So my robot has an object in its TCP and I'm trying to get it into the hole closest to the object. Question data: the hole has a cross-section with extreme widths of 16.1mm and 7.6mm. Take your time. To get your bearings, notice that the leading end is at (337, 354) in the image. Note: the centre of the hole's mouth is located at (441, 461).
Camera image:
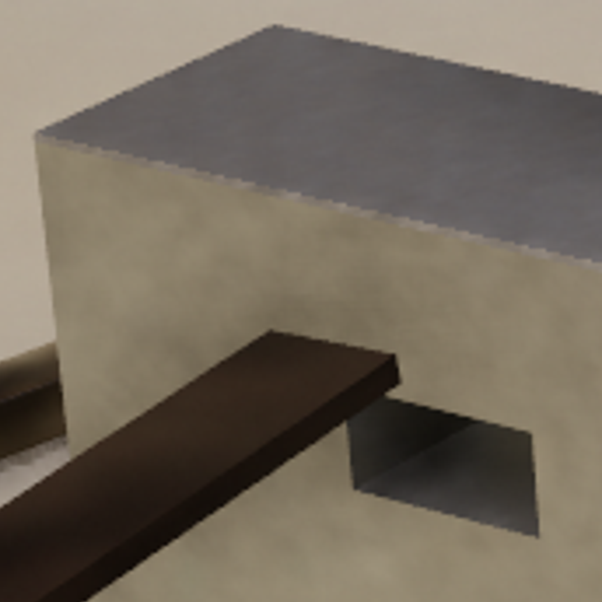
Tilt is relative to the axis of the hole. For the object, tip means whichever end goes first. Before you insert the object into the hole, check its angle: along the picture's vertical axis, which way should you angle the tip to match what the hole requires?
Down
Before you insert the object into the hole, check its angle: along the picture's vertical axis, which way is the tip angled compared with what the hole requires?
Up
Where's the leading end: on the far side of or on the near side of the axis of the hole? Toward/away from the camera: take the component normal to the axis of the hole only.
Near side
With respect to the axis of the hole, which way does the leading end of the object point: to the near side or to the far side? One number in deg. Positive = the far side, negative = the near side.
-4
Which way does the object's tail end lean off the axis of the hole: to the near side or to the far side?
Far side
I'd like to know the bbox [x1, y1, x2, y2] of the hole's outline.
[343, 385, 539, 538]
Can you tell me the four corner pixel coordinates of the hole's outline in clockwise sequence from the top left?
(343, 385), (532, 432), (539, 538), (352, 489)
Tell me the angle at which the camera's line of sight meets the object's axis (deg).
50°
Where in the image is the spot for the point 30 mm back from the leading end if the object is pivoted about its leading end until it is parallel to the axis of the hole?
(28, 515)
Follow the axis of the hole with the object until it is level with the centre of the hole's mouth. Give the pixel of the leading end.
(403, 320)
